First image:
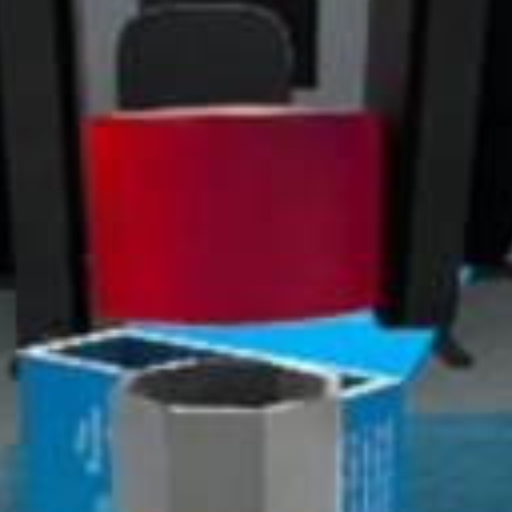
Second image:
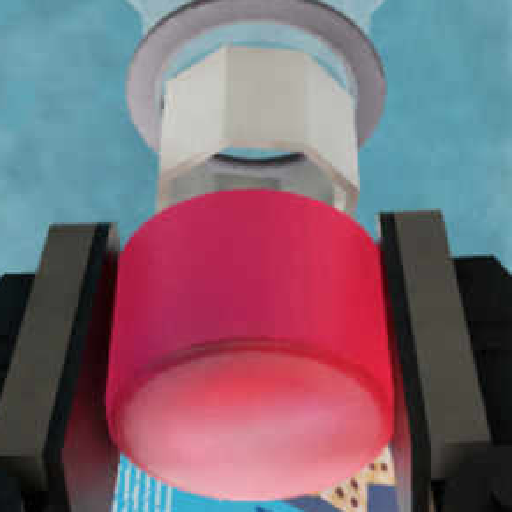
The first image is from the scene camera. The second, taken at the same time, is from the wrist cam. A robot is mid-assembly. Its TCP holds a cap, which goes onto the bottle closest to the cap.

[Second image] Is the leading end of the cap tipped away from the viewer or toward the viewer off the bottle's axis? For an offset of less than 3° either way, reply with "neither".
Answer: neither
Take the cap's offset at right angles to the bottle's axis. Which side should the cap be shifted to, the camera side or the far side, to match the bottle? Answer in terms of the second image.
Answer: The camera side, 2.4 mm.
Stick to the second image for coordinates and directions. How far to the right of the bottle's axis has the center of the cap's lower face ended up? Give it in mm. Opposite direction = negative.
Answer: -0.6
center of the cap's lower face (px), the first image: (232, 300)
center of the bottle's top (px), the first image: (227, 383)
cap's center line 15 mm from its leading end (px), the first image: (229, 153)
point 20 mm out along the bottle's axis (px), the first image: (225, 187)
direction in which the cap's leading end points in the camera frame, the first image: [0.02, 0.98, 0.21]
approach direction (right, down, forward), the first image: [0.01, 0.97, 0.23]
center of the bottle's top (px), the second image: (255, 212)
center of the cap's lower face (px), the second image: (250, 281)
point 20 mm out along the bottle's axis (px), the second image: (255, 353)
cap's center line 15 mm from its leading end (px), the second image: (251, 395)
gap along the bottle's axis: 8.2 mm
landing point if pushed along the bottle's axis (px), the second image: (250, 226)
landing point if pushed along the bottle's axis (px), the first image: (233, 378)
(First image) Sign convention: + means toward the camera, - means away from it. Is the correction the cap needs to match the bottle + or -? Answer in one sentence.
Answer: The correction is +.
